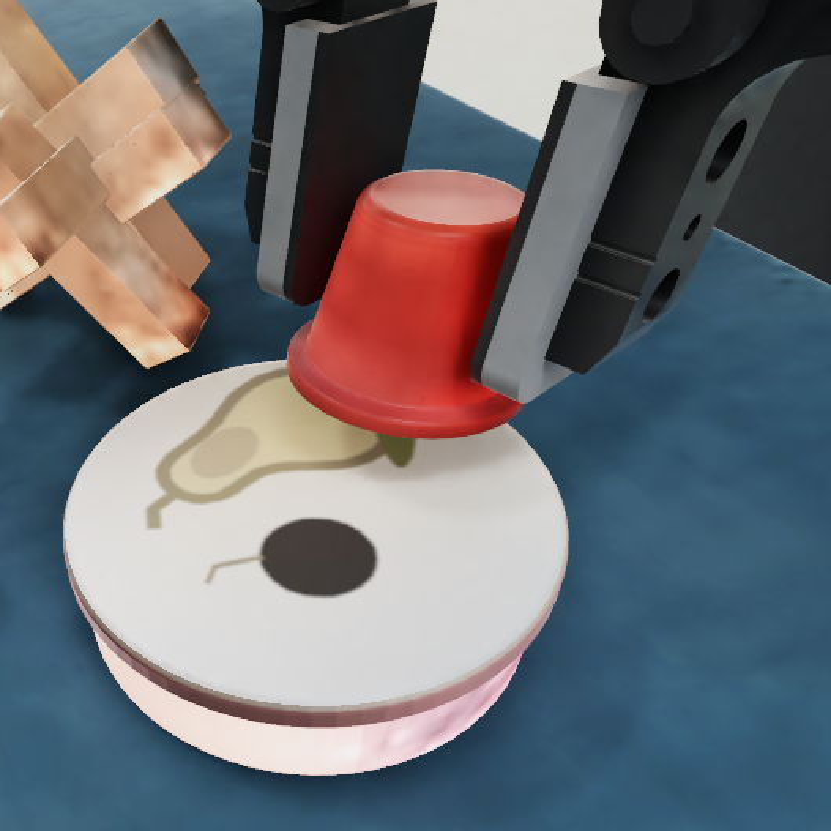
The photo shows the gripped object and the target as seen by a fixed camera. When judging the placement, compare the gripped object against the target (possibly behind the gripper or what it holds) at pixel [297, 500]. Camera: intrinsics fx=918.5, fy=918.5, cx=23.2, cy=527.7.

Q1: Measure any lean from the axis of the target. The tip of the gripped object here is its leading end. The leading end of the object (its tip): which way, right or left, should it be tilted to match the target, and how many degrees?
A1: Right, 6.5°
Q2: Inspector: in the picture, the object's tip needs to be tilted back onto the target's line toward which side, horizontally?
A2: Right
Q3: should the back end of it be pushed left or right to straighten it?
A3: left
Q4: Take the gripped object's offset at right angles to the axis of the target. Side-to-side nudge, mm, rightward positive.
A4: -13.4 mm
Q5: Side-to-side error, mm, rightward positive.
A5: 13.4 mm
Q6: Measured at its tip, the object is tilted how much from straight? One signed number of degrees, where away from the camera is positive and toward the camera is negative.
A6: -7.0°
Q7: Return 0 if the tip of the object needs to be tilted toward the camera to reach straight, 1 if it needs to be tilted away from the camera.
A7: 1
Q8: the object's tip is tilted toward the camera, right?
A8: yes
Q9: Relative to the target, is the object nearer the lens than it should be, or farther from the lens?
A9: Farther
